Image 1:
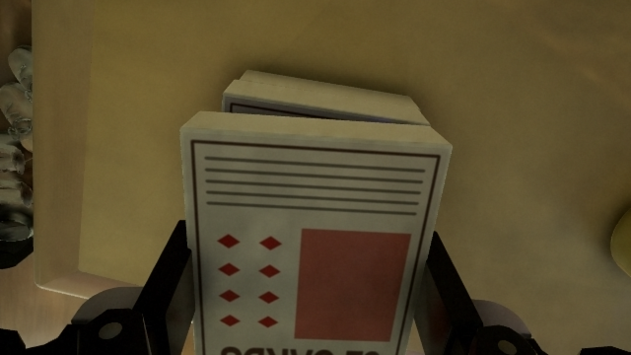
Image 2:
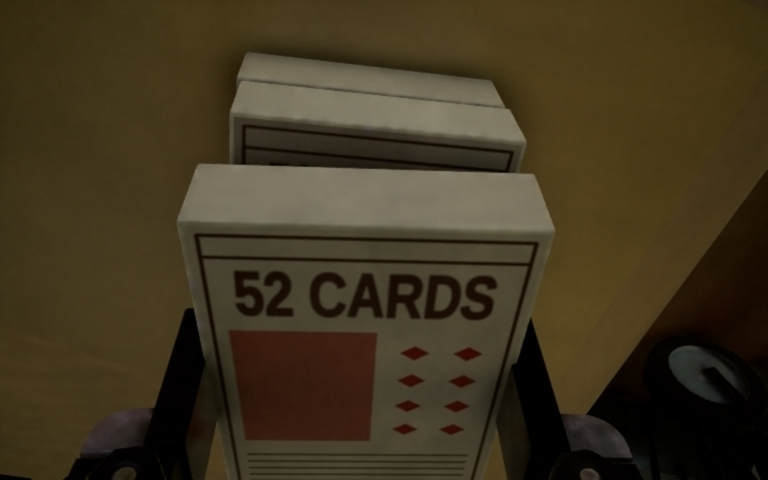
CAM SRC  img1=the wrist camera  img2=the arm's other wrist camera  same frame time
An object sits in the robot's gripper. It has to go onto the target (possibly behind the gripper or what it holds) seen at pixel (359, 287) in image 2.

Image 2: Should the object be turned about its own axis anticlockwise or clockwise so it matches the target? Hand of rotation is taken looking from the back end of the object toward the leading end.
Clockwise
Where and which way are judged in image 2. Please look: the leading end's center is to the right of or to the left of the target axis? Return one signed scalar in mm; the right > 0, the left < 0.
0.1
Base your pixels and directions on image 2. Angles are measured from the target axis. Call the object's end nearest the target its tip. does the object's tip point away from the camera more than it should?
no
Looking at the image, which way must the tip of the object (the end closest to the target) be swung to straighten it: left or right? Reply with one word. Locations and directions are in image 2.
left
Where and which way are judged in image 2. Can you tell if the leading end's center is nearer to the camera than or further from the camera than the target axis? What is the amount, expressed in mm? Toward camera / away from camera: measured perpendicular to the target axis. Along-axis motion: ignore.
Further, 0.3 mm
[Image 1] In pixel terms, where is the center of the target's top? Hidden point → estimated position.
[307, 229]
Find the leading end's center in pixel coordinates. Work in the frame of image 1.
[306, 253]
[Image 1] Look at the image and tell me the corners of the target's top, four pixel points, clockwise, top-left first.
[220, 90], [433, 124], [368, 327], [211, 309]
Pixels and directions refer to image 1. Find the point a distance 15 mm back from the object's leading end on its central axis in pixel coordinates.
[306, 283]
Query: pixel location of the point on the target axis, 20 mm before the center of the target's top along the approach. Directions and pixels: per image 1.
[306, 266]
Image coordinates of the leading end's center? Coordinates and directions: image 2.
[361, 326]
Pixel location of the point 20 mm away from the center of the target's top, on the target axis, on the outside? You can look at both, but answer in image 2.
[361, 343]
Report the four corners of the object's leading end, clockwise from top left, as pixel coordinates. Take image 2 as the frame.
[196, 161], [535, 172], [470, 434], [240, 432]
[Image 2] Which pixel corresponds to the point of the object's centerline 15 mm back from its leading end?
[361, 376]
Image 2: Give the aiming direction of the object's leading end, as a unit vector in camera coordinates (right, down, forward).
[-0.03, -0.64, 0.77]
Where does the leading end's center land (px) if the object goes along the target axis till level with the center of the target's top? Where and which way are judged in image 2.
[360, 288]
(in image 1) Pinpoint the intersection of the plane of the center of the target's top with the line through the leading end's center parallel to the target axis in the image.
[307, 228]
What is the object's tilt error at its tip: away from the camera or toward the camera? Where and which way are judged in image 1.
The tip is off by 5° away from the camera.
